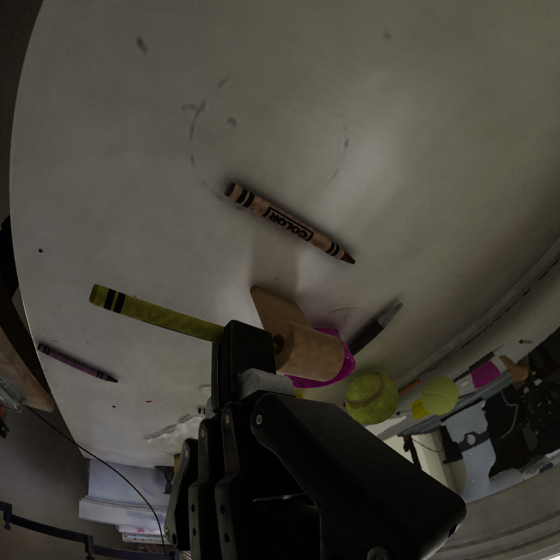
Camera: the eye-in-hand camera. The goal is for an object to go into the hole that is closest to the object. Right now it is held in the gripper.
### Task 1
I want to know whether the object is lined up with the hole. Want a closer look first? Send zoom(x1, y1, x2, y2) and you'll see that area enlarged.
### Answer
zoom(230, 300, 330, 400)
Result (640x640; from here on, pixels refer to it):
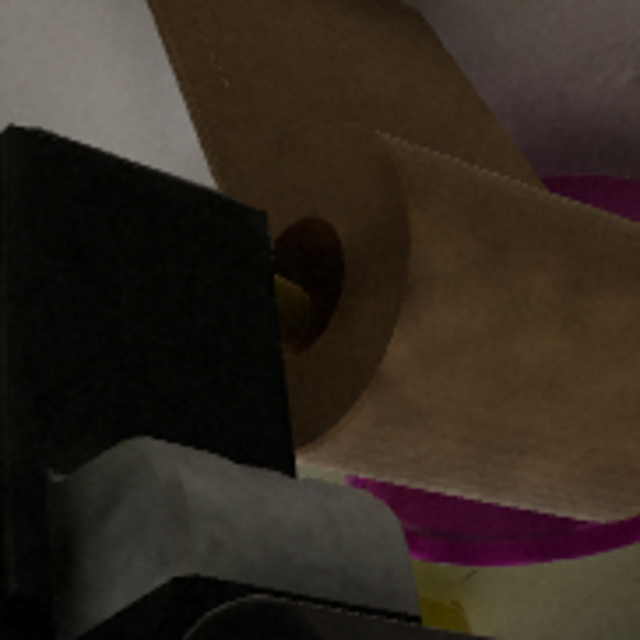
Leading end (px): x=298, y=318
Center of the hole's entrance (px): x=297, y=286
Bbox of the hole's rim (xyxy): [254, 216, 344, 357]
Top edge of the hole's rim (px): x=317, y=216
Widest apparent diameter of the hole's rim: 145 px
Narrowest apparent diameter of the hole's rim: 83 px
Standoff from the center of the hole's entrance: 1.0 mm
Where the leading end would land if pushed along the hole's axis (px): x=308, y=320
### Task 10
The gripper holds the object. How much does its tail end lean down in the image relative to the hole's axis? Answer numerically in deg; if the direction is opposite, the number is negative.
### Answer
+1.3
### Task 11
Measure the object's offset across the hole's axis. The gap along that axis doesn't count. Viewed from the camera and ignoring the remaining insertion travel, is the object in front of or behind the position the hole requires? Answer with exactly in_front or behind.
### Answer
in_front
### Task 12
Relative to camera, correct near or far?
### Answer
Far
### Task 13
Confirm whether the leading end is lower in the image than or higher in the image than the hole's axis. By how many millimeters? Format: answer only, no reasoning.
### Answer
Lower, 2.3 mm
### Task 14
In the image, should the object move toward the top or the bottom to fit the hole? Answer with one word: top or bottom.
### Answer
top
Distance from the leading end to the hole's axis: 3.6 mm
